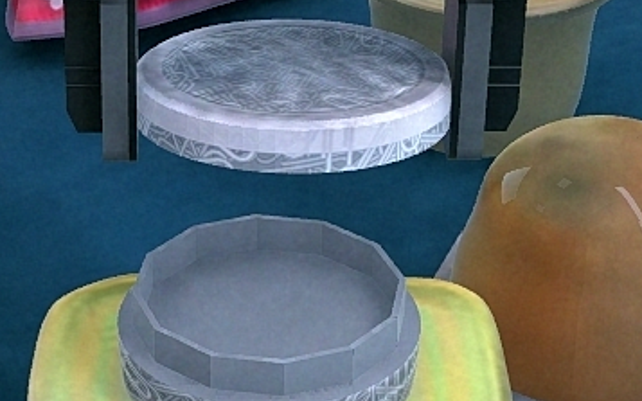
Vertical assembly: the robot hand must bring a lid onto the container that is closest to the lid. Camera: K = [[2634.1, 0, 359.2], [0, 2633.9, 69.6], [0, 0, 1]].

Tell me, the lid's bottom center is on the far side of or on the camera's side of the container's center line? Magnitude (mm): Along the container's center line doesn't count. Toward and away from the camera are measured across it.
Far side, 1 mm

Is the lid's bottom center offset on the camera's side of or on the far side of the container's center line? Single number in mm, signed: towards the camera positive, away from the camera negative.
-1

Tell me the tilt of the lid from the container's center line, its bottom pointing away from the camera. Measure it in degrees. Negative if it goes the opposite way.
-8.5

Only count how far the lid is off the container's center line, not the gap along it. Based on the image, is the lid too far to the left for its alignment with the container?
No

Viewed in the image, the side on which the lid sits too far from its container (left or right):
Right

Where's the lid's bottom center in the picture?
[292, 114]

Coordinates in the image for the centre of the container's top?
[270, 285]

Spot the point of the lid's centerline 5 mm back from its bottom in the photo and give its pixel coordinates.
[293, 90]

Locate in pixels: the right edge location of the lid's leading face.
[450, 116]

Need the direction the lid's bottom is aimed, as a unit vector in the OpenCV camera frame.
[-0.02, 0.94, 0.33]

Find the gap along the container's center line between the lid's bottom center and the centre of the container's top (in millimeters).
40 mm

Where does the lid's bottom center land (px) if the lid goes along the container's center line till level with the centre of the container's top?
[289, 284]

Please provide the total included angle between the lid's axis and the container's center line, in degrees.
8.5°
